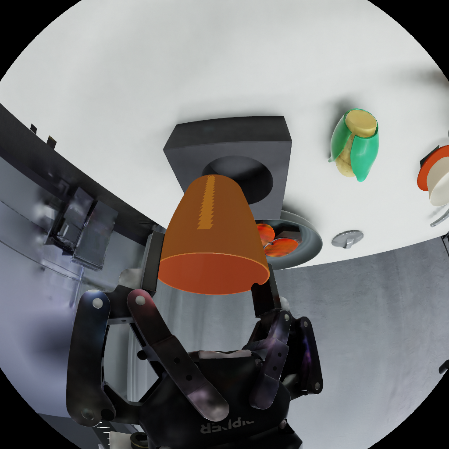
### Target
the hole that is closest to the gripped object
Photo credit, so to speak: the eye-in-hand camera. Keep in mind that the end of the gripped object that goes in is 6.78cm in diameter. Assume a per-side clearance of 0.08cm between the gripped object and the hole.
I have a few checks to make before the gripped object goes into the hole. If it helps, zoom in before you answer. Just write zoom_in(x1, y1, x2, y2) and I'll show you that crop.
zoom_in(130, 110, 370, 350)
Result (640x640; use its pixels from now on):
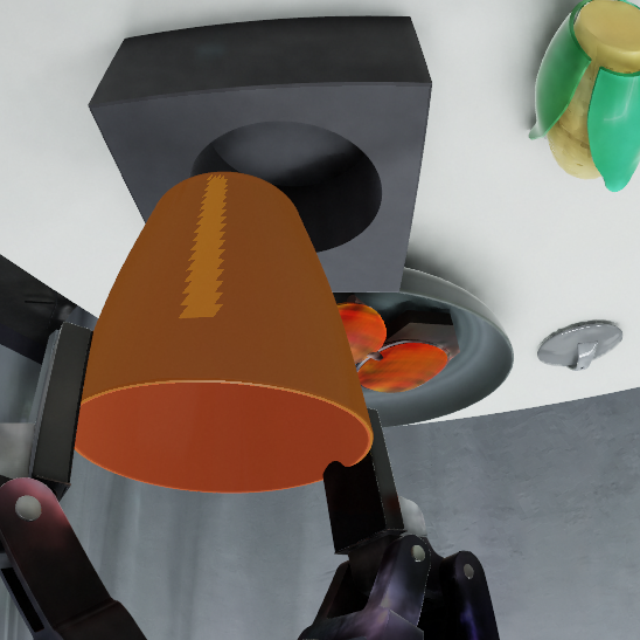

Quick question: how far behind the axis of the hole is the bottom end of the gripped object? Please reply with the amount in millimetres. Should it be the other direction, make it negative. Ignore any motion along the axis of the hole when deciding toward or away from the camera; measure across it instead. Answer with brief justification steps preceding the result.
Leading end at [226, 228], hole at [284, 197]
Gap along the axis ≈ 13.9 mm
Pushed straight in, it lands at [230, 198]
Its miss has a component of 7.6 px away from the viewer
Scale that way ≈ 1.87 px/mm
Offset = 7.6 / 1.87 = 4.1 mm
Final answer: +4.1

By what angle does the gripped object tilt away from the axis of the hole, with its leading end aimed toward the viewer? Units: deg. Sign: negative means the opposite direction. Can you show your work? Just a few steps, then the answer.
If it were straight, the gripped object would be seen about 52° from end-on
It's seen about 44° from end-on
Its back end leans 52 - 44 = 8° toward the viewer, so its leading end points away from the viewer
Final answer: -8

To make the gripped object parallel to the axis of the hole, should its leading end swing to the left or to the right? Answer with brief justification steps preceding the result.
Leading end at [226, 228]
50 mm back along its center line: [220, 354]
If it were straight, that would be at [205, 364]
The difference has a component of 14.5 px to the right
At about 3.49 px/mm, that's 14.5 / 3.49 = 4.2 mm
Its back end leans asin(4.2 / 50) = 5° that way, so its leading end points to the left
Final answer: Right
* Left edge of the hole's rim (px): [187, 187]
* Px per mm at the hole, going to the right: 2.8
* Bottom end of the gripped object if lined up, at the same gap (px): [282, 227]
